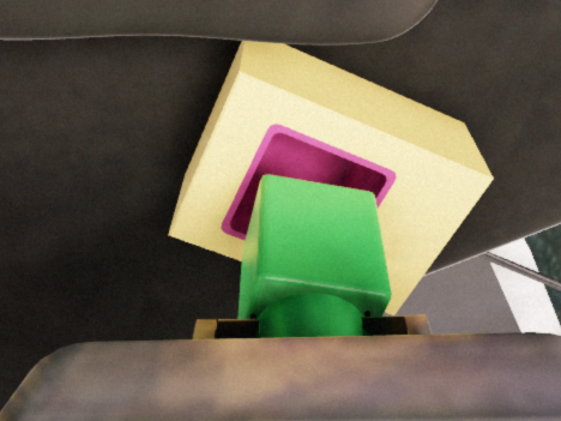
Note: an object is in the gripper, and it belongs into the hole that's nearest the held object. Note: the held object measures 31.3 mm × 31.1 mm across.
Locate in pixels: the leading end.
[306, 223]
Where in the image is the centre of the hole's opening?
[306, 203]
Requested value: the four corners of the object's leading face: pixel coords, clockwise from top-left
[261, 170], [376, 190], [344, 268], [241, 253]
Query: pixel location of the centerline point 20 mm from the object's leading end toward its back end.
[308, 277]
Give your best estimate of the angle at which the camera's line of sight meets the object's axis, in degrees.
43°
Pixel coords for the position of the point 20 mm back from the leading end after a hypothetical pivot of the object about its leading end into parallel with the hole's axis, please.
[307, 268]
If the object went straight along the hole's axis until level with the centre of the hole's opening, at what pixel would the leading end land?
[305, 211]
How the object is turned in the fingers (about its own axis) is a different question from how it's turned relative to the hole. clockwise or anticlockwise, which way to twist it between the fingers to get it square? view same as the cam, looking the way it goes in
anticlockwise
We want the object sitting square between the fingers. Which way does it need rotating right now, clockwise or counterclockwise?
It needs rotating counterclockwise, by 15°.
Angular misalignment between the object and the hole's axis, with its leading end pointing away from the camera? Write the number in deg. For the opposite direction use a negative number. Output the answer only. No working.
-9
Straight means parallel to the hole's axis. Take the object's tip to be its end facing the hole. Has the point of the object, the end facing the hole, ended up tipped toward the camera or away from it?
Toward the camera
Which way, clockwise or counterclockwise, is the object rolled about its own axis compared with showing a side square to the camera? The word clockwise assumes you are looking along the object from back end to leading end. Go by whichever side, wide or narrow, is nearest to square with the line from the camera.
Clockwise
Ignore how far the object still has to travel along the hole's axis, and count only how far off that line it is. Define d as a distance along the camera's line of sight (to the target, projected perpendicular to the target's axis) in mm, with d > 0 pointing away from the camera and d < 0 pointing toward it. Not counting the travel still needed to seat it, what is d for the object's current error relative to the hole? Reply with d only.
2.9
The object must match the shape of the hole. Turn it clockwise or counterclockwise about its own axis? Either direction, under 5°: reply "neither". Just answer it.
Clockwise
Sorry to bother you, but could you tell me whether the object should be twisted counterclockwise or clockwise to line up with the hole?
Clockwise
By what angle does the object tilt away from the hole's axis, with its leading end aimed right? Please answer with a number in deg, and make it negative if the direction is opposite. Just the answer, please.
0
